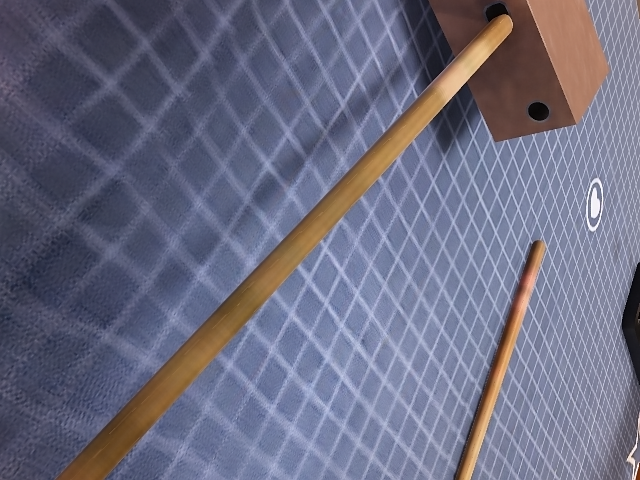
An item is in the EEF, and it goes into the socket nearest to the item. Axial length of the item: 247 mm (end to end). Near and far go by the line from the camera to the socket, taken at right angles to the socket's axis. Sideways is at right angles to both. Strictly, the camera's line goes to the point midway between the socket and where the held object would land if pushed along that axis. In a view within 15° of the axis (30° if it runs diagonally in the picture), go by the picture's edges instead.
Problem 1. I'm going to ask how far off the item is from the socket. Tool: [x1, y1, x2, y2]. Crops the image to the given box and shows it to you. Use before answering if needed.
[460, 0, 560, 100]
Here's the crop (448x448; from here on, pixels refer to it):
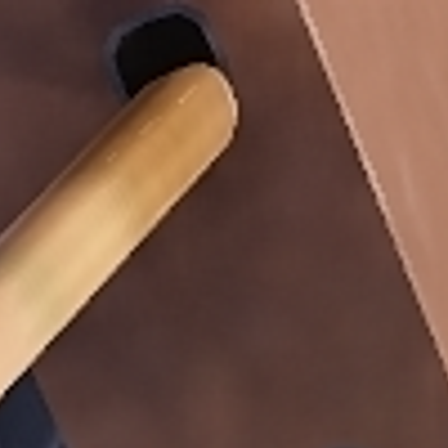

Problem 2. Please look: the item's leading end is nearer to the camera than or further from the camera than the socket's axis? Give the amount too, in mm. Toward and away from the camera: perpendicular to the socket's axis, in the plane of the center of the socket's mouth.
nearer, 2.9 mm

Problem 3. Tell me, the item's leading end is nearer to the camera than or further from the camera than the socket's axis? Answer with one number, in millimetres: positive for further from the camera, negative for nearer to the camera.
-2.9

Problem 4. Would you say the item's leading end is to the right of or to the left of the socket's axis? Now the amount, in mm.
right, 3.6 mm
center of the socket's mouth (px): [167, 68]
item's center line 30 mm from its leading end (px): [39, 273]
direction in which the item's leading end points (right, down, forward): [0.56, -0.62, 0.55]
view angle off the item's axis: 31 deg
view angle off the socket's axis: 31 deg
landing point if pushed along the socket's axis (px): [223, 73]
